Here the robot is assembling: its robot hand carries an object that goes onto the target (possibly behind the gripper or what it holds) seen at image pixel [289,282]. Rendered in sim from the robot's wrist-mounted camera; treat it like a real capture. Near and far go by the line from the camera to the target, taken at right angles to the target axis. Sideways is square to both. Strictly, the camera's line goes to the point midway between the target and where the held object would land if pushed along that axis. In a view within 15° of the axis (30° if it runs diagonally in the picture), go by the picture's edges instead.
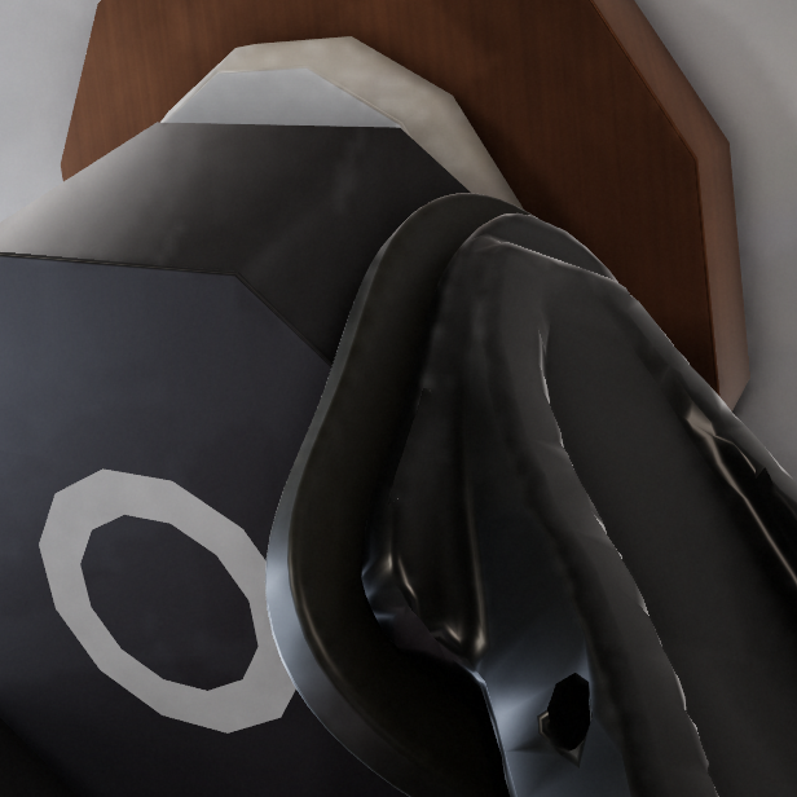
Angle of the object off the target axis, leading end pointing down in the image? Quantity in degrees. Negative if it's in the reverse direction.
-13

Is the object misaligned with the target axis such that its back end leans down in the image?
Yes

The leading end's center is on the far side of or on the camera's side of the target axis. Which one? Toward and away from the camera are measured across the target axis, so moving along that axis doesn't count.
Camera's side

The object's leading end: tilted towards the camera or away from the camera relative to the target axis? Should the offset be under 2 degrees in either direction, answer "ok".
Away

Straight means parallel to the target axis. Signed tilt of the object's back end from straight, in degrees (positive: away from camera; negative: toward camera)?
-3°

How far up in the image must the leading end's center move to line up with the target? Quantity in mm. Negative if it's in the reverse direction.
13.3

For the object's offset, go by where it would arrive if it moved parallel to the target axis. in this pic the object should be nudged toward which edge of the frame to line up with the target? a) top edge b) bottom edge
a

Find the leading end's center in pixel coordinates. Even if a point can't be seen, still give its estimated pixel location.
[324, 415]

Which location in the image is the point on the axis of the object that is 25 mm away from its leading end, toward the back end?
[186, 580]

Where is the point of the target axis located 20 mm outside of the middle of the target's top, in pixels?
[153, 341]

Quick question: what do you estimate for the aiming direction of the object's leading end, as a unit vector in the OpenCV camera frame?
[0.45, -0.36, 0.82]

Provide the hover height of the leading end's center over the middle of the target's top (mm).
7.6 mm

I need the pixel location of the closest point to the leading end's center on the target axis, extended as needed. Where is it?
[241, 302]

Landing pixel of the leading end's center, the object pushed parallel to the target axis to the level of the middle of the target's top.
[370, 389]

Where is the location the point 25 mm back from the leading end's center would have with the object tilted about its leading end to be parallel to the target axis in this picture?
[139, 522]
